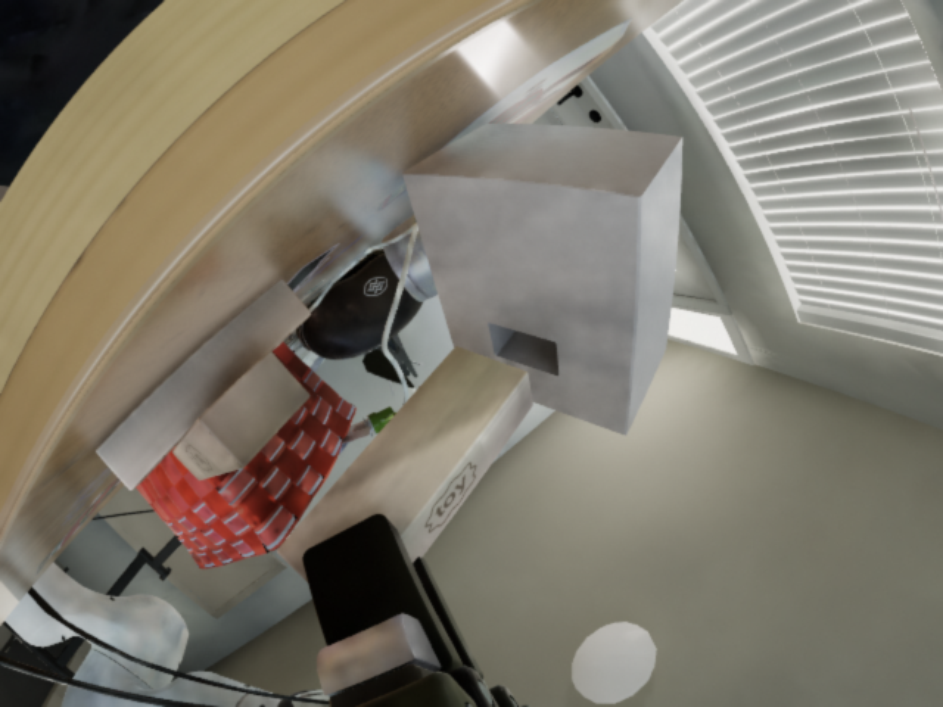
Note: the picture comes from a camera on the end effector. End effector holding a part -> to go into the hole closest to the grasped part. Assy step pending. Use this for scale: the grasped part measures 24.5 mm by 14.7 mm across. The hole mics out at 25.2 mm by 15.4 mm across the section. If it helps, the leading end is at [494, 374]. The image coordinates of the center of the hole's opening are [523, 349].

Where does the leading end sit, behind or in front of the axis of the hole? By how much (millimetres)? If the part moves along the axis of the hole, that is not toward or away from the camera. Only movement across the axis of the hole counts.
In front, 9.1 mm
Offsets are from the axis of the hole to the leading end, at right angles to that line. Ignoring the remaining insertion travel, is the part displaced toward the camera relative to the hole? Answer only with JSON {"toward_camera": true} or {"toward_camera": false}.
{"toward_camera": true}
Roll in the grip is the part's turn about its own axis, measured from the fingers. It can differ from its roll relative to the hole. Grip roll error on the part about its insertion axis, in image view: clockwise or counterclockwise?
clockwise
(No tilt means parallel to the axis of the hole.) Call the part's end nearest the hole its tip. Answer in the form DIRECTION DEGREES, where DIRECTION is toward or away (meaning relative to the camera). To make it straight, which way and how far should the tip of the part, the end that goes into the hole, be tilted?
away 1.8
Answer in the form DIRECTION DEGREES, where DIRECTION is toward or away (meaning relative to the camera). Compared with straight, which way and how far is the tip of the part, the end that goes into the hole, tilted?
toward 1.8
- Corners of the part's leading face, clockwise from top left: [455, 344], [528, 371], [534, 405], [466, 377]
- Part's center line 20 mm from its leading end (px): [454, 425]
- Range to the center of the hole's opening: 14.9 cm
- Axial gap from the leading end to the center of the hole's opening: 19.9 mm
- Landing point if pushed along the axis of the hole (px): [528, 331]
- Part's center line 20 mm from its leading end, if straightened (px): [455, 425]
